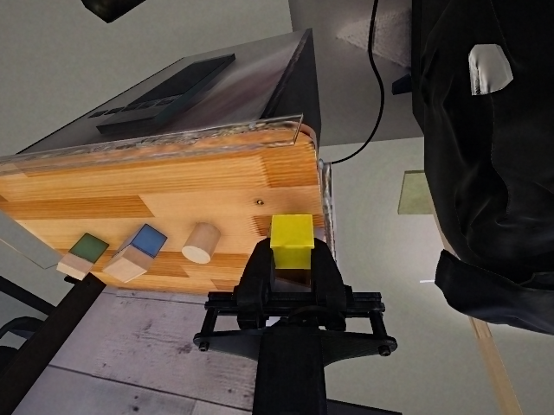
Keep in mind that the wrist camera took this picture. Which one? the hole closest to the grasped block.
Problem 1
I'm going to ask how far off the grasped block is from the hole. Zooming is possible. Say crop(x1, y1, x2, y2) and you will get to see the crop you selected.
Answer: crop(240, 200, 340, 300)
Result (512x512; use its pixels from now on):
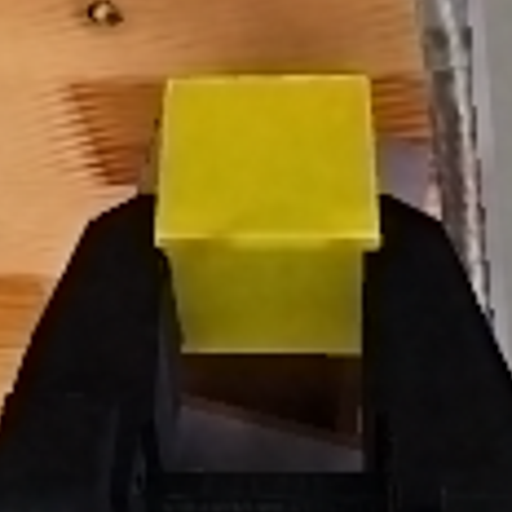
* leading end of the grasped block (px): (271,271)
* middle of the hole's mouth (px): (262,311)
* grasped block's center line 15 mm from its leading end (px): (268,211)
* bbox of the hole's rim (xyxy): [135, 199, 375, 437]
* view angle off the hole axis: 33.4°
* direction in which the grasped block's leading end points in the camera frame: [0.08, 0.71, 0.70]
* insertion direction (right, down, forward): [-0.15, 0.68, 0.72]
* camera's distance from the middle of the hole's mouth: 19.5 cm
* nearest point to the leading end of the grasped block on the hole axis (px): (268,294)
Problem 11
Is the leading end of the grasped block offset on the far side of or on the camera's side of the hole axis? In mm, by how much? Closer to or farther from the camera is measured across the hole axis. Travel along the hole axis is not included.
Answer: 4 mm to the far side
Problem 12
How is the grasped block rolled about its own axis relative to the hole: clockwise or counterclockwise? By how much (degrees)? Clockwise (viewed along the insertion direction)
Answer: 7.9° counterclockwise
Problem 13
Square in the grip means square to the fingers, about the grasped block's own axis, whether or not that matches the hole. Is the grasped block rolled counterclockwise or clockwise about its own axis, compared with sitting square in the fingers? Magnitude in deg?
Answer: 0.1° clockwise
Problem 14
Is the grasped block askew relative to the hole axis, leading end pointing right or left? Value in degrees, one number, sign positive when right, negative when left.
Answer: +12.9
